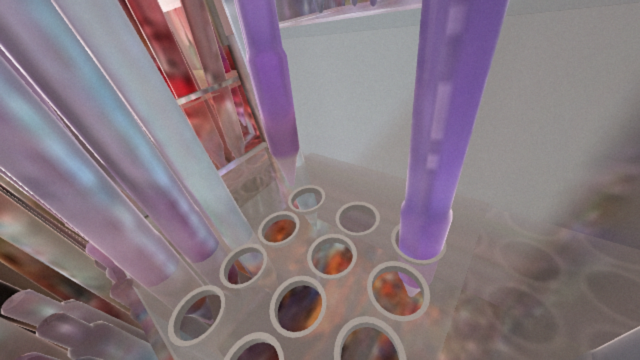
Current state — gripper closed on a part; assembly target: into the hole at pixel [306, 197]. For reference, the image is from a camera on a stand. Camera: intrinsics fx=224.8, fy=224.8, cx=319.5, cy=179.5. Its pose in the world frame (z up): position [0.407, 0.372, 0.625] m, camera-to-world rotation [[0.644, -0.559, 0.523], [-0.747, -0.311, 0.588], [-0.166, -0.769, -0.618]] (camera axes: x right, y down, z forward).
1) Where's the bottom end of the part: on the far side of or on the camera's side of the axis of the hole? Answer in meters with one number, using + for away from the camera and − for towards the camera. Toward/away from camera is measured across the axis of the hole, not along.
0.008

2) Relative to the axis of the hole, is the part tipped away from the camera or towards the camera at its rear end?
away

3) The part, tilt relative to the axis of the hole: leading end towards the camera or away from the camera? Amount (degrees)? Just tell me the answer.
towards, 4 deg

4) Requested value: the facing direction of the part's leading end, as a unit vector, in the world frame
[-0.11, 0.00, -0.99]

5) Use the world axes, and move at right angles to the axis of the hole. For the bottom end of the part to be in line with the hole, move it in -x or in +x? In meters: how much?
-x, 0.001 m

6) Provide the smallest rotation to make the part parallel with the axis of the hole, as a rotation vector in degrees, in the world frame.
[0, -6, 0]

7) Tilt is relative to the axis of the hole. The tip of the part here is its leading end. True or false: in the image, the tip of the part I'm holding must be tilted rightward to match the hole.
True

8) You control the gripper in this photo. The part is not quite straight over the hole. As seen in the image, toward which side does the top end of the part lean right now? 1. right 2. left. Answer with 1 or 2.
1

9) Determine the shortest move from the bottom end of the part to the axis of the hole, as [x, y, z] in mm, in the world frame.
[-1.1, -8.4, 0.0]

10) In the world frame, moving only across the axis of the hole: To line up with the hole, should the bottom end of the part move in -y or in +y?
-y

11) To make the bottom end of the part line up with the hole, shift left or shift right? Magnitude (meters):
right, 0.004 m
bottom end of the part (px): [292, 186]
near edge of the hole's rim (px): [310, 208]
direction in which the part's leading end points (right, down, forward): [0.10, 0.83, 0.55]
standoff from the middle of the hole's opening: 0.001 m
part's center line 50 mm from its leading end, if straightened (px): [243, 35]
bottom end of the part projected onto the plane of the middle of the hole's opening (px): [292, 188]
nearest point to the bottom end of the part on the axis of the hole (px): [306, 195]
